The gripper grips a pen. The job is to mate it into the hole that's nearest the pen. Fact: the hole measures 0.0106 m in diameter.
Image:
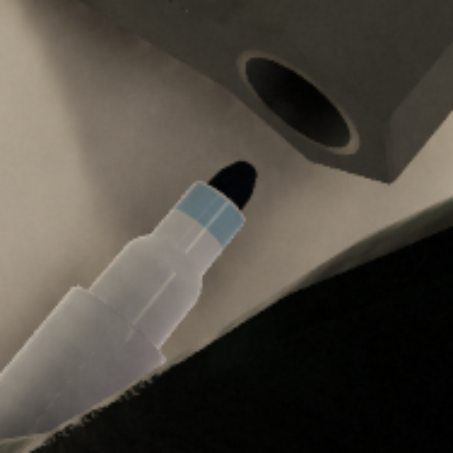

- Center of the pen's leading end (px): (250, 165)
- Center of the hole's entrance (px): (296, 103)
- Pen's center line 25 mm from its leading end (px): (46, 412)
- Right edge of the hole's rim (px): (347, 145)
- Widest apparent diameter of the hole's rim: 131 px
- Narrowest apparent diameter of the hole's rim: 46 px
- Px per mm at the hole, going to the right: 12.3

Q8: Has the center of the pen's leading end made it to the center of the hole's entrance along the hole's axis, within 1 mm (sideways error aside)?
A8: No
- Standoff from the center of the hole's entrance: 7 mm
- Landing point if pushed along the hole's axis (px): (307, 97)

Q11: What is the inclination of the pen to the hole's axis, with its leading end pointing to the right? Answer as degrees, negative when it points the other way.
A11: 0

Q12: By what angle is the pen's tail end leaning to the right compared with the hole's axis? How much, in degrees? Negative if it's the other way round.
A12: 0

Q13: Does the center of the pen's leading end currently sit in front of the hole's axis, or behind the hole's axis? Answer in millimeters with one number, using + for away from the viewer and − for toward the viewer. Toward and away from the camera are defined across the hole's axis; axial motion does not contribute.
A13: -2

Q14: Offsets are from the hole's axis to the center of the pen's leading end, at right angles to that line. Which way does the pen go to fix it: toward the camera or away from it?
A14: Away from the camera, 2 mm.

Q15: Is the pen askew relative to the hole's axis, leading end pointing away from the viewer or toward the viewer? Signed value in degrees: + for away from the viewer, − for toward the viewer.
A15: 0
